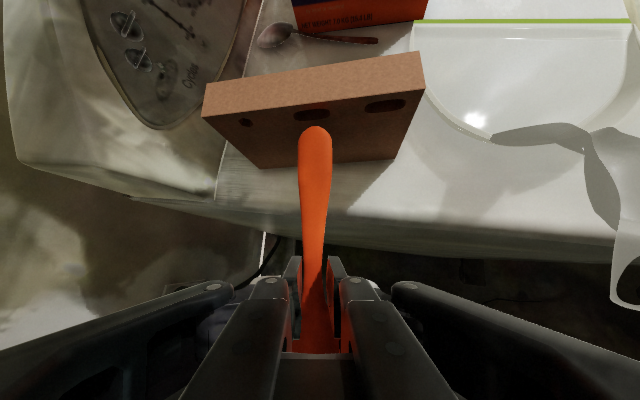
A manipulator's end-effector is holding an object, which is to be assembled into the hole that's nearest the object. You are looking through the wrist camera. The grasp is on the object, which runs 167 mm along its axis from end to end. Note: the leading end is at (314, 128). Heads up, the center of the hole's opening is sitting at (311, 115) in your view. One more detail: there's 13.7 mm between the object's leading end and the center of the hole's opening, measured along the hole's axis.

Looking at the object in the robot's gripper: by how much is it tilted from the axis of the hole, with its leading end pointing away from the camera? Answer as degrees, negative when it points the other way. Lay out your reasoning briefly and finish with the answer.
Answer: If it were straight, the object would be seen about 55° from end-on
It's seen about 61° from end-on
Its tail end leans 61 - 55 = 6° further from the camera, so its leading end points nearer to the camera
Answer: -6

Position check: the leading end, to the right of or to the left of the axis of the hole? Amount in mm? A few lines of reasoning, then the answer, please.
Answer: Leading end at (314, 128), hole at (311, 115)
Gap along the axis ≈ 13.7 mm
Pushed straight in, it lands at (314, 110)
Its miss has a component of 3.3 px to the right
Scale that way ≈ 1.44 px/mm
Offset = 3.3 / 1.44 = 2.3 mm
Answer: right, 2.3 mm

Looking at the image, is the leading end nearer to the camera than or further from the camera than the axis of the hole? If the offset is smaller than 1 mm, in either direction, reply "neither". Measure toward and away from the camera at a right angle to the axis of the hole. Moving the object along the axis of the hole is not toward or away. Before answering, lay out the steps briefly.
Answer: Leading end at (314, 128), hole at (311, 115)
Gap along the axis ≈ 13.7 mm
Pushed straight in, it lands at (314, 110)
Its miss has a component of 4.3 px nearer to the camera
Scale that way ≈ 1.0 px/mm
Offset = 4.3 / 1.0 = 4.3 mm
Answer: nearer

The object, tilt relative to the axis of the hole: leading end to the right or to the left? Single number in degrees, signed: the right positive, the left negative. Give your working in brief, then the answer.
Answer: Leading end at (314, 128)
50 mm back along its center line: (314, 202)
If it were straight, that would be at (314, 200)
The difference has a component of 0.5 px to the right
At about 1.64 px/mm, that's 0.5 / 1.64 = 0.3 mm
Its tail end leans asin(0.3 / 50) = 0° that way
Answer: 0

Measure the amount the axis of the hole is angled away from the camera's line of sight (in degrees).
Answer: 51°

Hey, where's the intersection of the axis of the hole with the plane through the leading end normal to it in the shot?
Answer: (311, 132)
